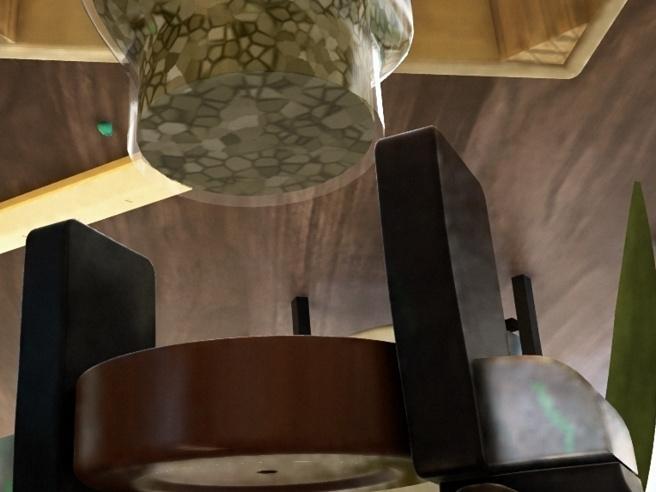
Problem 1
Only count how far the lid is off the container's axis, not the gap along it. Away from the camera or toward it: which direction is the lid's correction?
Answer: Away from the camera.
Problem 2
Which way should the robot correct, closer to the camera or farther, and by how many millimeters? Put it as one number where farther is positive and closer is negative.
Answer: +4.0 mm
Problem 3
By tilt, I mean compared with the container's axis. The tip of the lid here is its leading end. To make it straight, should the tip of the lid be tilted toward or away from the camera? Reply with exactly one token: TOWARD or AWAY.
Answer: AWAY
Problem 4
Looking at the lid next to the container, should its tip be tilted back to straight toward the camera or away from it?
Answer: Its tip should be tilted back away from the camera.
